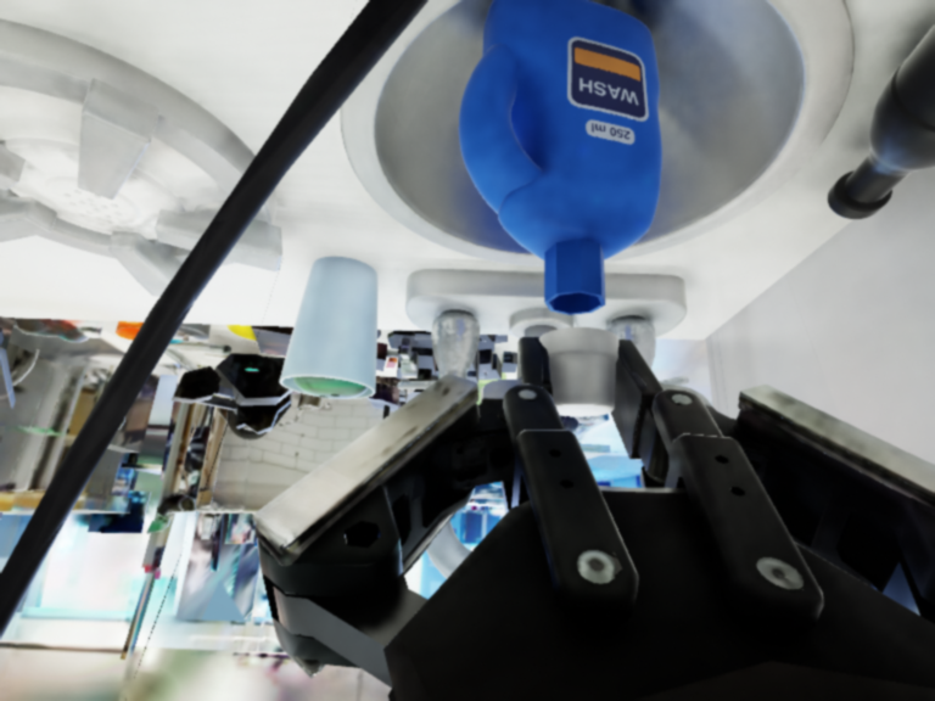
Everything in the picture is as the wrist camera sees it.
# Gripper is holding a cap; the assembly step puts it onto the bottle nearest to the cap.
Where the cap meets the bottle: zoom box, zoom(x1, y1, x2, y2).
zoom(510, 290, 690, 470)
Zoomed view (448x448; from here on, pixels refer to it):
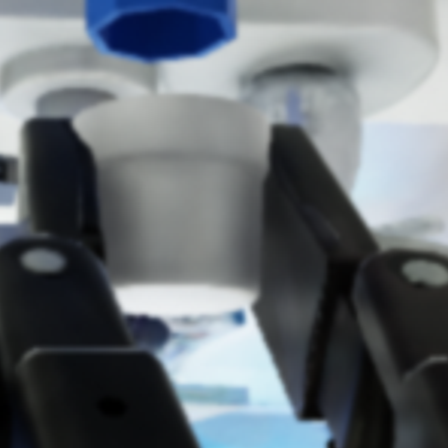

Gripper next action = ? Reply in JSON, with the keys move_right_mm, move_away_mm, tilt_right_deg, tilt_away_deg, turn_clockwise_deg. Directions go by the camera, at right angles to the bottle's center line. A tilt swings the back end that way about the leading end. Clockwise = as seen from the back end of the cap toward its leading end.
{"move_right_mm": -0.6, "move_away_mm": 1.6, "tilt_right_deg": 0, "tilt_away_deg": -1, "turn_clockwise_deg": 0}
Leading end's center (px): (167, 126)
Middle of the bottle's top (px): (161, 35)
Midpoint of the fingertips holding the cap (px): (156, 184)
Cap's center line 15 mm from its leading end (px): (169, 238)
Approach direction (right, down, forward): [0.05, -0.95, 0.32]
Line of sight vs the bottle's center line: 66.2°
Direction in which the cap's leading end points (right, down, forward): [0.05, -0.95, 0.31]
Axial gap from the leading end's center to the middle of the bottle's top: 14 mm
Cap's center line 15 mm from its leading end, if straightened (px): (170, 238)
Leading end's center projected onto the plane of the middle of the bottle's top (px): (165, 30)
